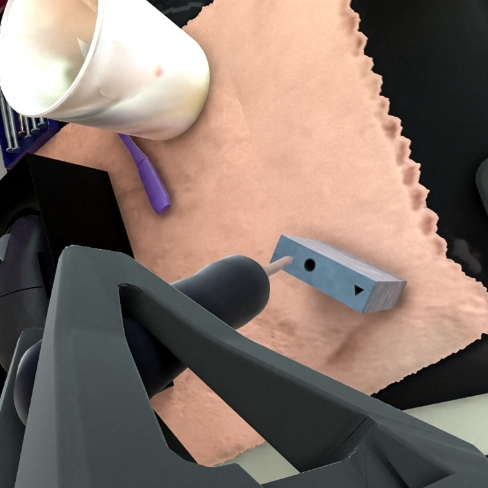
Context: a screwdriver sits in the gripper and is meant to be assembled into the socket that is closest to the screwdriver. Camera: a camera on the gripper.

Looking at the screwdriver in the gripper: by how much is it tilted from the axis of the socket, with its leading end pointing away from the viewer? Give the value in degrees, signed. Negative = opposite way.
13

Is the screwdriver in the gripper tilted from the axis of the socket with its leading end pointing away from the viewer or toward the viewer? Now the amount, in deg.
13° away

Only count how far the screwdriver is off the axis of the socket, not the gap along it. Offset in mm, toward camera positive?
-1.8 mm

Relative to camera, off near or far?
Far

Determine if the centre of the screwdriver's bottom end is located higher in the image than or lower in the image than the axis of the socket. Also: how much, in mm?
2.5 mm higher

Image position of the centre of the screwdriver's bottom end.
(292, 258)

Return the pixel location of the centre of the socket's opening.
(309, 265)

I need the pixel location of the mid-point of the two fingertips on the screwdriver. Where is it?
(72, 295)

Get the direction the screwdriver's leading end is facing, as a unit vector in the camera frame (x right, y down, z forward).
[0.38, -0.14, 0.92]

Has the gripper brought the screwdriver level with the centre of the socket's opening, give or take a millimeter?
No

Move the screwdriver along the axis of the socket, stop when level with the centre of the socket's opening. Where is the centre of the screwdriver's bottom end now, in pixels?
(306, 259)
